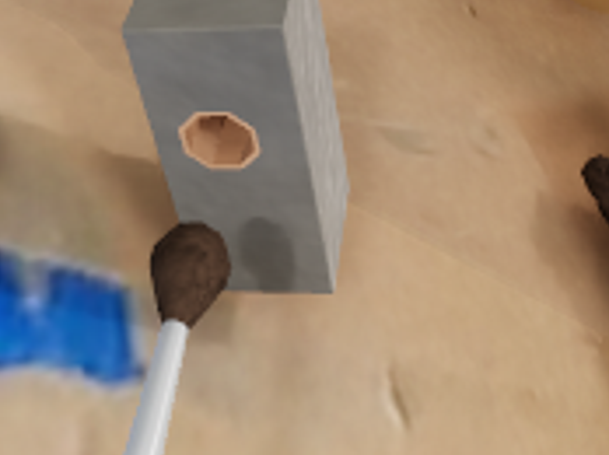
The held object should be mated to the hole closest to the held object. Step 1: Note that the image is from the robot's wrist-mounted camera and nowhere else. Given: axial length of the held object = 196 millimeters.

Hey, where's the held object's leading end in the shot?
(197, 235)
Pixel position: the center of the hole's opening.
(219, 141)
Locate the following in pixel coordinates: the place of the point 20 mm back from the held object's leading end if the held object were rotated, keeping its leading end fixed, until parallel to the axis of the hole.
(170, 334)
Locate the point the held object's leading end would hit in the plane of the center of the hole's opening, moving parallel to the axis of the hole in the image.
(231, 111)
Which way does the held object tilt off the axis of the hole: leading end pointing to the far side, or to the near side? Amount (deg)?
5° to the far side
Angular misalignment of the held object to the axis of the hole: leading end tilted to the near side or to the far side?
Far side
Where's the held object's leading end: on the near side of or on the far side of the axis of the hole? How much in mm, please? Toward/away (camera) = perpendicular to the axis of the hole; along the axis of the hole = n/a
8.2 mm to the near side
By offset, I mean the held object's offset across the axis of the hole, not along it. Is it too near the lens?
Yes
